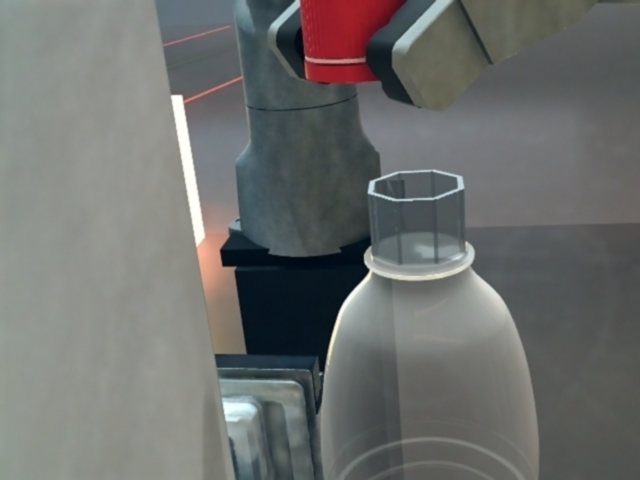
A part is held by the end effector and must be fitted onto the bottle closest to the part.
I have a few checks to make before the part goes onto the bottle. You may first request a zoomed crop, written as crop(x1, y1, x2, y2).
crop(240, 0, 540, 300)
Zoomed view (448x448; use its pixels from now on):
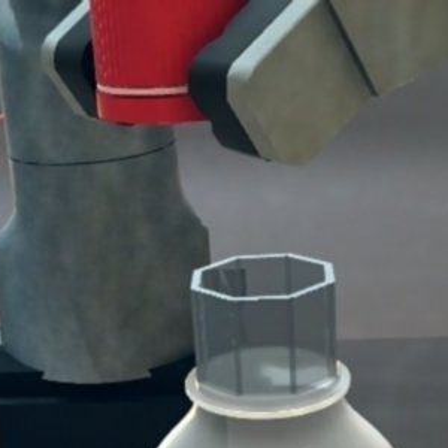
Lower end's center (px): (194,107)
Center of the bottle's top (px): (262,275)
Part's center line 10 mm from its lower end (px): (189,44)
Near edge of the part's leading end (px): (193,125)
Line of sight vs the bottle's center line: 72°
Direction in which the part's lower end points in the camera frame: [0.10, 0.92, 0.37]
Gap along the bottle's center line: 30.1 mm
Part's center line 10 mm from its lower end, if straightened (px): (190,44)
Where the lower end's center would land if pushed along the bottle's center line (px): (206,282)

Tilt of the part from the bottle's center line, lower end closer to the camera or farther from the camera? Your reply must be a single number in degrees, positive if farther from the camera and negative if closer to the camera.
0

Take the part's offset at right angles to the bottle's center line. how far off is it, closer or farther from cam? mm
closer, 1.5 mm

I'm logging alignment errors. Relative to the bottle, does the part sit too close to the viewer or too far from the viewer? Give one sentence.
It sits too close to the viewer.

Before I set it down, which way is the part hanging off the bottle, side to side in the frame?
Left

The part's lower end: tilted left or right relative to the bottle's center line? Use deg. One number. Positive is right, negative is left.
1
